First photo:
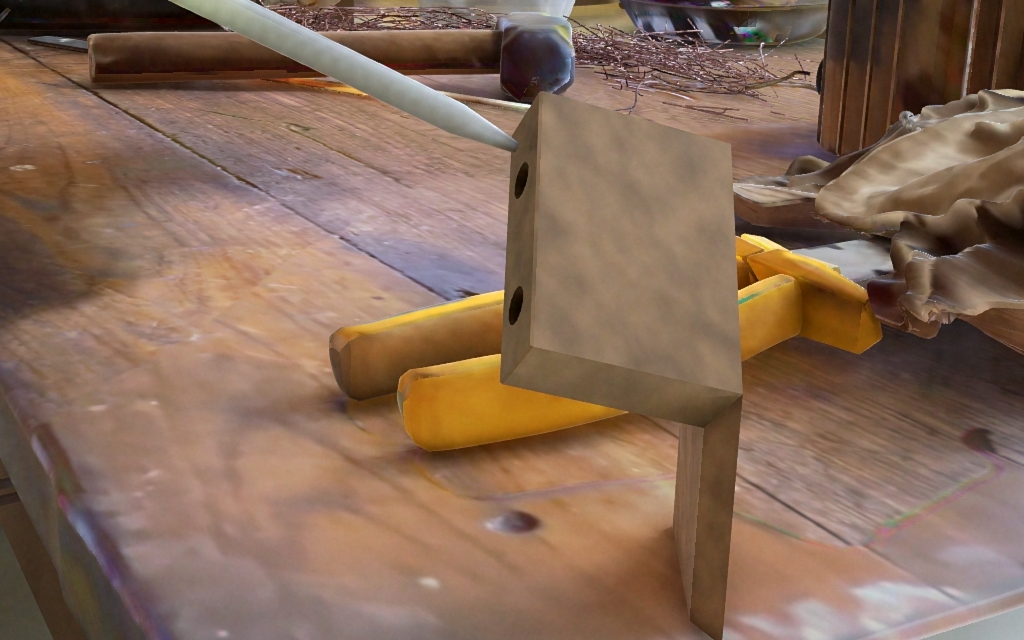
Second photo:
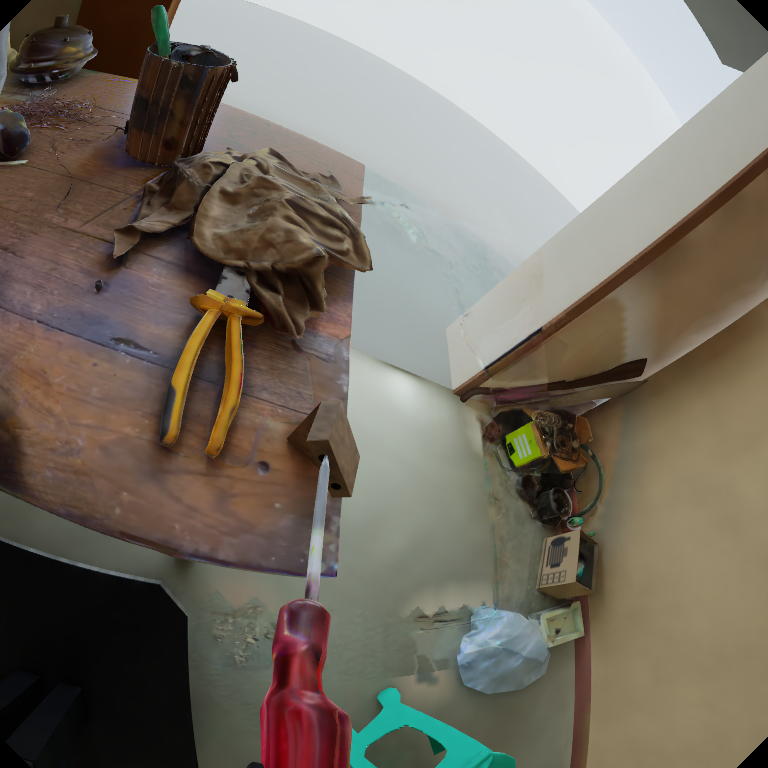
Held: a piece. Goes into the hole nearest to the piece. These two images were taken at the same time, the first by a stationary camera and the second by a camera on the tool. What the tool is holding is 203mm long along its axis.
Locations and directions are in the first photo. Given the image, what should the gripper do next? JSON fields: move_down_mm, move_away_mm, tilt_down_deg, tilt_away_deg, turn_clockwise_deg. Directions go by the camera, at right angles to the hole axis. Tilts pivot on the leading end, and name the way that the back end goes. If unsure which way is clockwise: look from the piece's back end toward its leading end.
{"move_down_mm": 5.3, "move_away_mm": 0.2, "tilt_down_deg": 10, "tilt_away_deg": 4, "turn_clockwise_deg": 0}
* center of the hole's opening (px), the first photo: [521, 180]
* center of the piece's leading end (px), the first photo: [516, 147]
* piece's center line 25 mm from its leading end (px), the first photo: [389, 86]
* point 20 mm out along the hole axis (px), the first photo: [413, 151]
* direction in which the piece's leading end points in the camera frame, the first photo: [0.85, 0.37, 0.36]
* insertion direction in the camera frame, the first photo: [0.93, 0.22, 0.29]
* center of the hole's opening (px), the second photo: [323, 458]
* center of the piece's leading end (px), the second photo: [326, 456]
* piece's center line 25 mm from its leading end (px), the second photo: [322, 486]
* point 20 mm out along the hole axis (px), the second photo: [315, 484]
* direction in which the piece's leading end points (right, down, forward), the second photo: [-0.04, -0.45, 0.89]
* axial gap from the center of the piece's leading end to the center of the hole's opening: 2.5 mm
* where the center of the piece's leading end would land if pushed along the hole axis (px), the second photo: [327, 453]
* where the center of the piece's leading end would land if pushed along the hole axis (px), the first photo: [529, 151]
